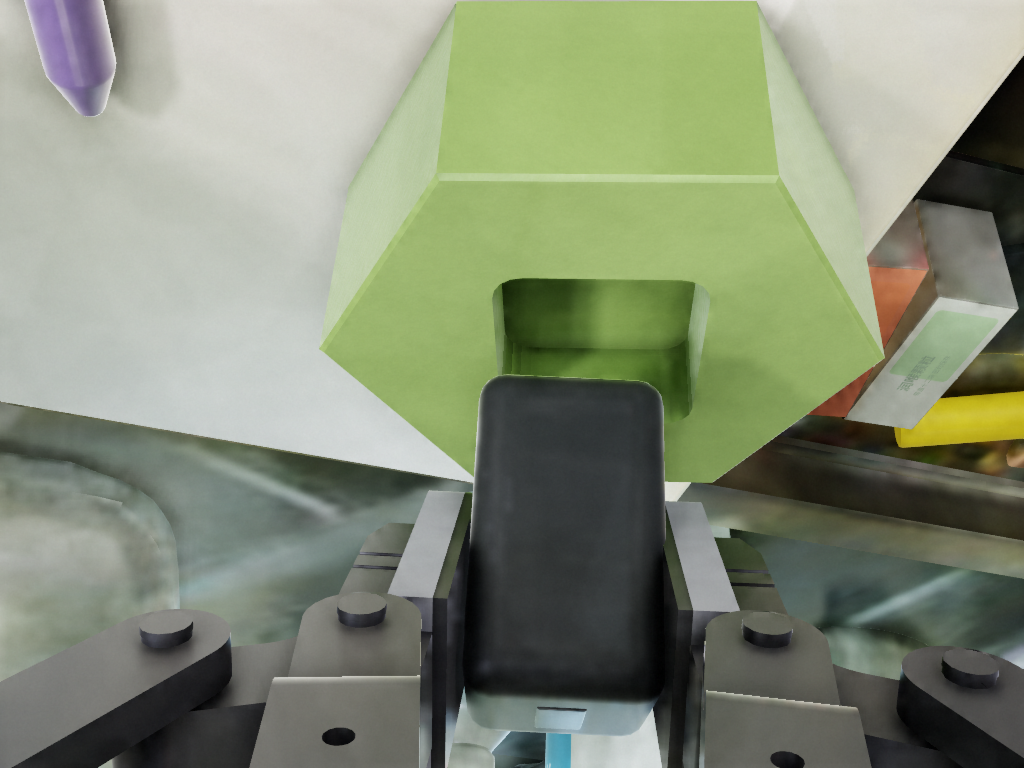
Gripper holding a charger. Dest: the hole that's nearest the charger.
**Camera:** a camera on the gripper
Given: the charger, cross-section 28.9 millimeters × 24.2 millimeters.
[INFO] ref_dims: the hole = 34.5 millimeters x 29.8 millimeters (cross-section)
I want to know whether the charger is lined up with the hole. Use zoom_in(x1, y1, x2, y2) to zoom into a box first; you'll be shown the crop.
zoom_in(230, 158, 840, 768)
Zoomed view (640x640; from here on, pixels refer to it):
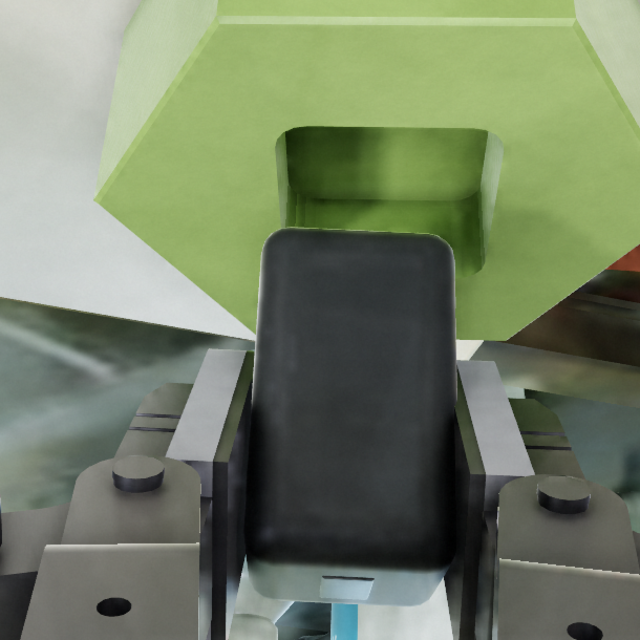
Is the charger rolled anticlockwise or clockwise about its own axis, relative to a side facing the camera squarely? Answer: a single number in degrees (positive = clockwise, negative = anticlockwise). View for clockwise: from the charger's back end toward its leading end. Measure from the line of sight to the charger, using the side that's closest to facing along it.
2
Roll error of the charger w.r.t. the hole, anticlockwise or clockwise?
clockwise
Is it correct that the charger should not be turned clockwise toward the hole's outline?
Yes
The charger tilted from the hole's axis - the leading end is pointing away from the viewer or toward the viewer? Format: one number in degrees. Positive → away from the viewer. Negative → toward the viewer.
-9
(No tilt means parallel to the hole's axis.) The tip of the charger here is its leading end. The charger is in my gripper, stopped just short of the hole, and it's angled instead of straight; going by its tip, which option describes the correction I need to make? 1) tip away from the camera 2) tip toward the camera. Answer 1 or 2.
1
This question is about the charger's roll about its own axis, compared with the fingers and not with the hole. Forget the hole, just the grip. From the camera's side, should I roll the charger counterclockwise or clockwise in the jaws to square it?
counterclockwise
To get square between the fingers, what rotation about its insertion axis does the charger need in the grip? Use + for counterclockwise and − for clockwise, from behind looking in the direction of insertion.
2°
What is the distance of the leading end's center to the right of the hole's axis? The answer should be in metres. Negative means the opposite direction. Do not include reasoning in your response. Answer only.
-0.0043
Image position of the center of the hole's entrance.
[386, 208]
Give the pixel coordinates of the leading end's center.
[353, 270]
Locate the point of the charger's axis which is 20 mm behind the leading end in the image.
[350, 412]
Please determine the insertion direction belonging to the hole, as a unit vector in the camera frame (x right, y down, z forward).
[0.05, -0.81, 0.58]
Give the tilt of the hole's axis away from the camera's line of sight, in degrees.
53
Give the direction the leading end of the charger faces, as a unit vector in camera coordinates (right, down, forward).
[0.05, -0.89, 0.46]
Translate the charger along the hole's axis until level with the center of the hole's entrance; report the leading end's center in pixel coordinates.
[355, 207]
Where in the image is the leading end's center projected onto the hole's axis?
[386, 270]
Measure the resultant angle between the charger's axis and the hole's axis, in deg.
9
